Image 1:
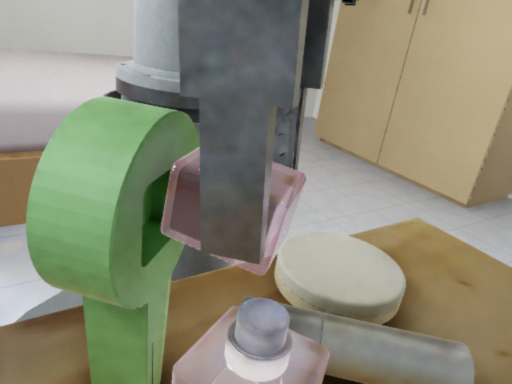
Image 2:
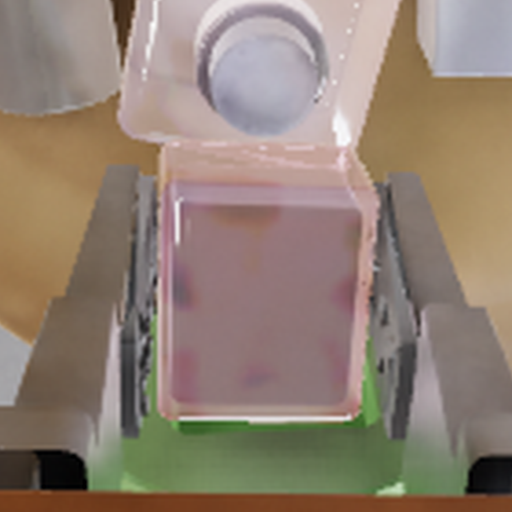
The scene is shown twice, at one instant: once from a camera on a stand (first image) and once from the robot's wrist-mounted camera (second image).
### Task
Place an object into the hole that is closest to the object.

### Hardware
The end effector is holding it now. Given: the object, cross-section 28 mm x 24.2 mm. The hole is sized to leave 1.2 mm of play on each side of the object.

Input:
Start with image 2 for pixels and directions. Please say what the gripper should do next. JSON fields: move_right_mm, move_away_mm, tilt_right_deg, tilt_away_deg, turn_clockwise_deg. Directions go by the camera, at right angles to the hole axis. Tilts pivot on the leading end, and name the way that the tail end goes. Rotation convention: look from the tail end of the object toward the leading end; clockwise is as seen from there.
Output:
{"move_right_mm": 2.7, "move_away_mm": 9.2, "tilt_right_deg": -4, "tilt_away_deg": -7, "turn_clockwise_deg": 2}
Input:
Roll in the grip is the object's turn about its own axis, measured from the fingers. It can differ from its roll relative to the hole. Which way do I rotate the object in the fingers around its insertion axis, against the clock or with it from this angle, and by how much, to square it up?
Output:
With the clock, 3°
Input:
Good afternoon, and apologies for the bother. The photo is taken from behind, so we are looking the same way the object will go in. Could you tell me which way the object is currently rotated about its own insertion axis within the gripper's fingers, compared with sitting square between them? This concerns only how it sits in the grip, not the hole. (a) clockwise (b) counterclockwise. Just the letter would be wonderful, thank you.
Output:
b
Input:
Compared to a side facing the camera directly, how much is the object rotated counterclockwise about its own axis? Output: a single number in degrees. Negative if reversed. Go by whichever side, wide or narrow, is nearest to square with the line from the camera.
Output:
5
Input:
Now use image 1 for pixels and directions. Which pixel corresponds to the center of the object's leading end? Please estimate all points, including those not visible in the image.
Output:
(186, 183)
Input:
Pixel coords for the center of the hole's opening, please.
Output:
(165, 210)
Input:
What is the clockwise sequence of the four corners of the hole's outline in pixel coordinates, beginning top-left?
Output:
(143, 188), (187, 156), (182, 226), (140, 271)
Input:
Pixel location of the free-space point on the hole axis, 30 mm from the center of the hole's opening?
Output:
(258, 232)
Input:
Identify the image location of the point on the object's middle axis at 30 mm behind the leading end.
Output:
(276, 219)
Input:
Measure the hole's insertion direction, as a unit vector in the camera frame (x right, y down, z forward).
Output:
[-0.96, -0.22, 0.16]
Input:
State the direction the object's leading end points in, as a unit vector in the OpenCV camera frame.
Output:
[-0.92, -0.36, 0.18]
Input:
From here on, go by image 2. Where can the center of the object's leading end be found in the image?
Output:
(254, 386)
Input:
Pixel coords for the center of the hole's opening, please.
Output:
(272, 380)
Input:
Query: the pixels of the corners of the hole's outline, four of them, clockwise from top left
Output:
(173, 339), (361, 332), (381, 425), (170, 435)
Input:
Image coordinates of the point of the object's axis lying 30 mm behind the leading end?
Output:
(264, 186)
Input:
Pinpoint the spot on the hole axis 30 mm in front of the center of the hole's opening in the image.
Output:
(268, 201)
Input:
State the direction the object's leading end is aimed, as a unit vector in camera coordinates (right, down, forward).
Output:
[-0.07, 0.91, 0.42]
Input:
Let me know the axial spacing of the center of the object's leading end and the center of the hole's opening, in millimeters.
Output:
5.1 mm
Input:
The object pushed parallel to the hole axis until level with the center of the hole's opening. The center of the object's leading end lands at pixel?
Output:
(255, 415)
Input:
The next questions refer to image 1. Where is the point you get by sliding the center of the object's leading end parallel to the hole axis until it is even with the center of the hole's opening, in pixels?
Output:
(171, 180)
